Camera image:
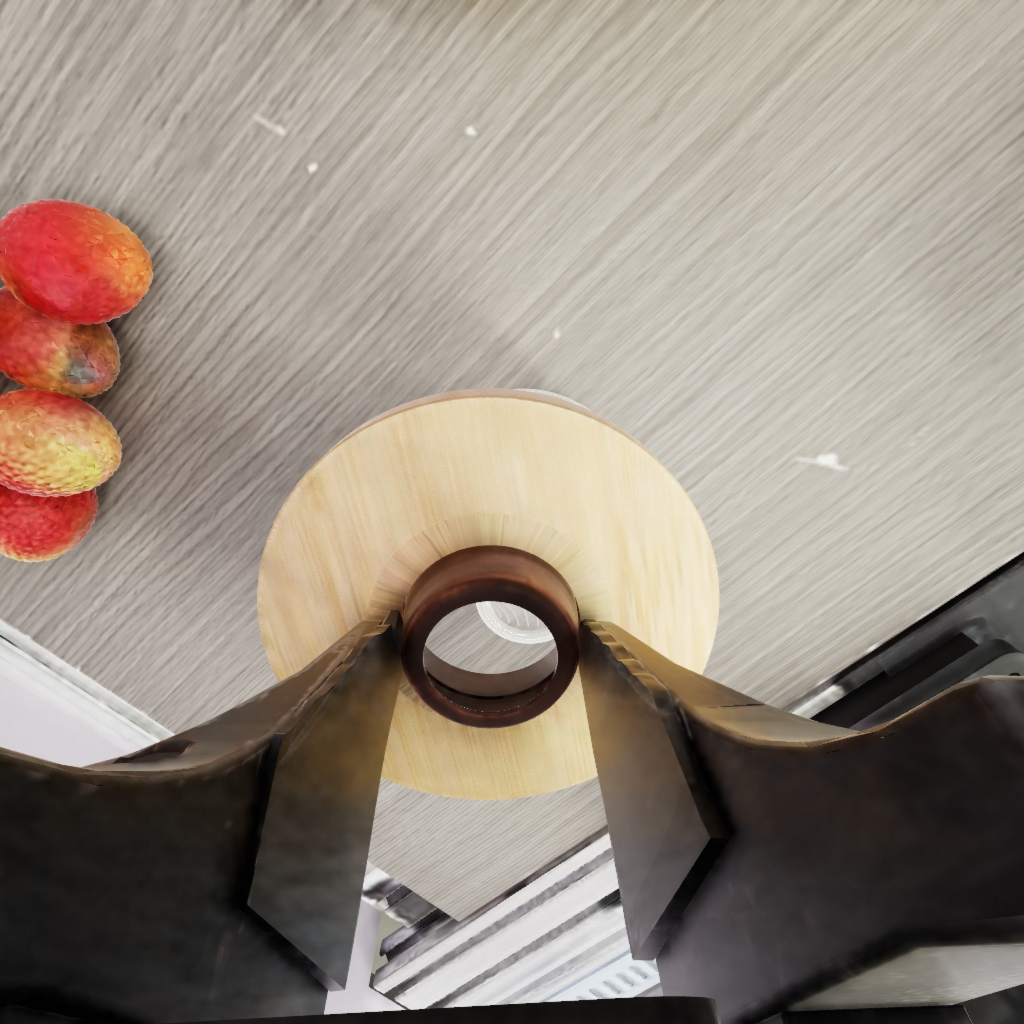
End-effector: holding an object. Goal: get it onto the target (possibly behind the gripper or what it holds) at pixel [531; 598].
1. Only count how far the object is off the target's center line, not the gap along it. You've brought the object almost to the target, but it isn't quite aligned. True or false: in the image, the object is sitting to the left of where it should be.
True
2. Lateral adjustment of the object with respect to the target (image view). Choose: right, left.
Right
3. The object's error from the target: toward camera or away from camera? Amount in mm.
Toward camera, 4 mm.
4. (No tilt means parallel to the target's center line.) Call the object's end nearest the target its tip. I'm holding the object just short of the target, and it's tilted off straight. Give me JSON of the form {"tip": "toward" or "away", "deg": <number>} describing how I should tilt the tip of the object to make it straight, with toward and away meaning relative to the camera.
{"tip": "toward", "deg": 2}
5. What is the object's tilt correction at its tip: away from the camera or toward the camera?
The tip needs 2° toward the camera.
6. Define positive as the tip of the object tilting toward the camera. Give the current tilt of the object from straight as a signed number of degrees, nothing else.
-2
